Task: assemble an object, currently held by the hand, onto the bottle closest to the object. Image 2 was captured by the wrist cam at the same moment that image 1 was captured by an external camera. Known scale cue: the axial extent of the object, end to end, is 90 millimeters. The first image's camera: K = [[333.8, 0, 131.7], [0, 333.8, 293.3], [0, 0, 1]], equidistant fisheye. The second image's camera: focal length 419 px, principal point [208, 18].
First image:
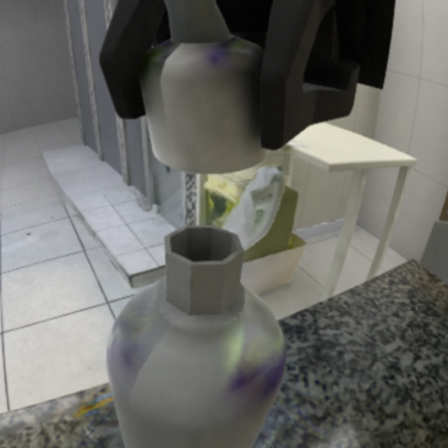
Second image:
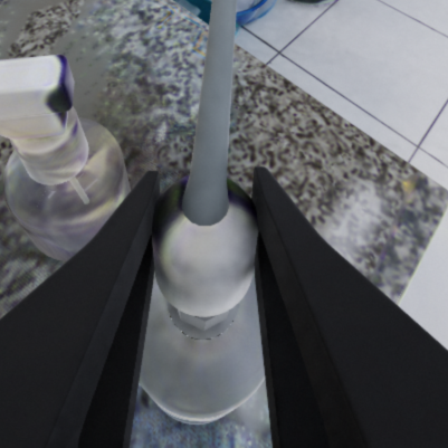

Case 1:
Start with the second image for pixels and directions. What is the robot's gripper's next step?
Tilt the object's tail end 14° toward the bottom of the picture, pivoting on its leading end. Shift the object 1.6 mm toward the top of the picture. Then guide it straight on.
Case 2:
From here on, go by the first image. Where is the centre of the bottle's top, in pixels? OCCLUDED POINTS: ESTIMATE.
[203, 243]
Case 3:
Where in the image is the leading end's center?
[210, 142]
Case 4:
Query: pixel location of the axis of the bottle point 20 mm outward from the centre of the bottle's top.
[205, 163]
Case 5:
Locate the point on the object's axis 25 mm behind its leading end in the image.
[200, 26]
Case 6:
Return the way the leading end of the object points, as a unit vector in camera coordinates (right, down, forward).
[0.18, 0.60, 0.78]
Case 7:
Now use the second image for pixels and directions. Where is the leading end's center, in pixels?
[204, 262]
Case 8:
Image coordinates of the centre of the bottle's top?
[204, 280]
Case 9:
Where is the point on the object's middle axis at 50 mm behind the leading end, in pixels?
[207, 116]
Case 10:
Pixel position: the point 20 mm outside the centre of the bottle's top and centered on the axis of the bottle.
[206, 259]
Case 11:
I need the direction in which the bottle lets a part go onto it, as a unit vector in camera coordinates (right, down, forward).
[-0.04, 0.71, 0.71]
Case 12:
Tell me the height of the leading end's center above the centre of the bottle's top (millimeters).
24.2 mm
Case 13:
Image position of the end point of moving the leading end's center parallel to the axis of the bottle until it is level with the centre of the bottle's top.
[201, 286]
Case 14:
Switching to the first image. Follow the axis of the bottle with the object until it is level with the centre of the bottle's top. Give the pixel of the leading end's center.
[208, 240]
